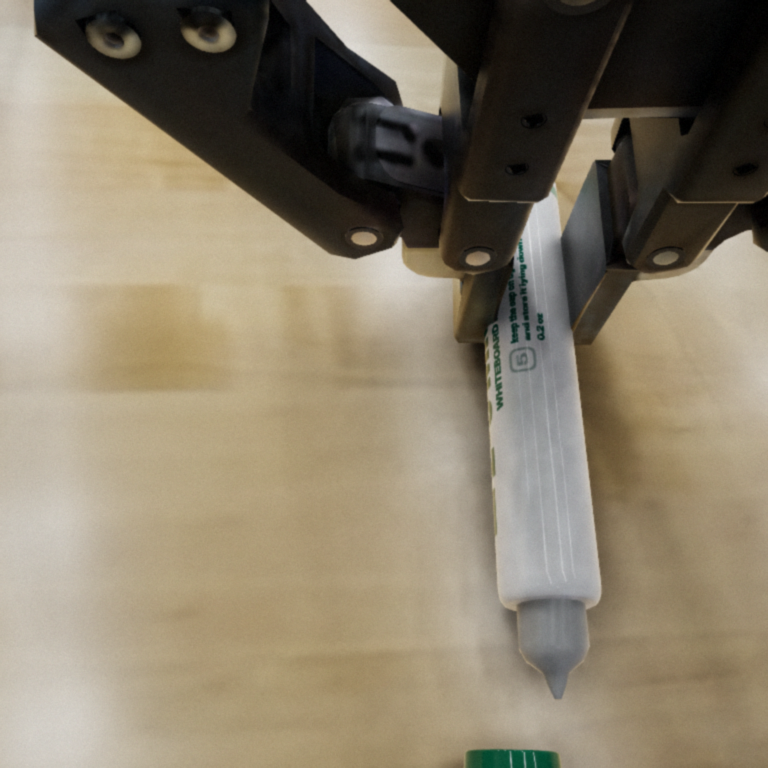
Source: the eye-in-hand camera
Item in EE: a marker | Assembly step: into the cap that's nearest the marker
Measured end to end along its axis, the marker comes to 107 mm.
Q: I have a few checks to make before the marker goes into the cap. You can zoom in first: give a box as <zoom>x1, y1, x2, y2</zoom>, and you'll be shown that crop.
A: <zoom>368, 368, 768, 768</zoom>
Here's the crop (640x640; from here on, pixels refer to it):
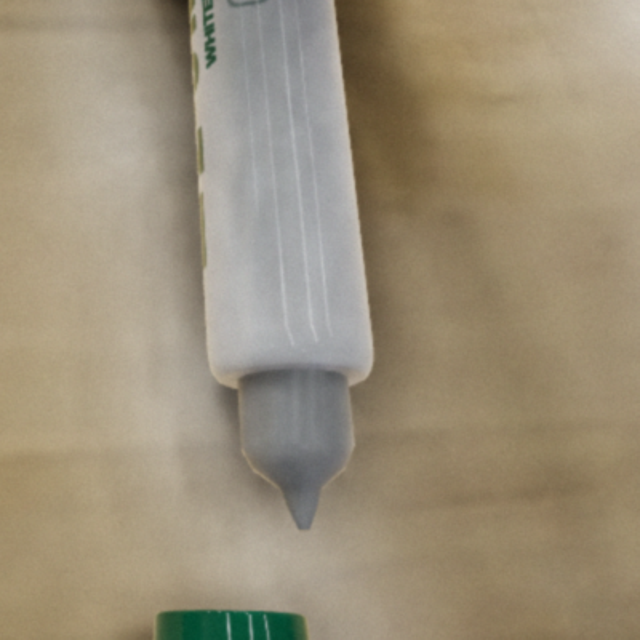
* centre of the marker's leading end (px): [304, 530]
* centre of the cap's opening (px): [229, 614]
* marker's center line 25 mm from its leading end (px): [284, 288]
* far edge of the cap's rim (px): [231, 617]
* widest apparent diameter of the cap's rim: 137 px
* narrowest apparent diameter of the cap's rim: 7 px
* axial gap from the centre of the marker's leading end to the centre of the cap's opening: 7.8 mm
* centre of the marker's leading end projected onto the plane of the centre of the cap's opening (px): [310, 615]
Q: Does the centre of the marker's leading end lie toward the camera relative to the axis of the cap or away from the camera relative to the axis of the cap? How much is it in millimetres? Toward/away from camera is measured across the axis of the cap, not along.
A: Hard to tell from this view: probably between 11.0 mm toward and 1.0 mm away. A closer look or another angle would help.
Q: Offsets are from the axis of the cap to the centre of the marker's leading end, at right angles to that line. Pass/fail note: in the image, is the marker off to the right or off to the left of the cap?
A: Off to the right
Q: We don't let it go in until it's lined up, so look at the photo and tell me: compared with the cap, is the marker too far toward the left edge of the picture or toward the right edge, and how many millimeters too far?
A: Toward the right edge, 7.9 mm
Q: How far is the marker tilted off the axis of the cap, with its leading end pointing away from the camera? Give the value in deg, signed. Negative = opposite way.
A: 1
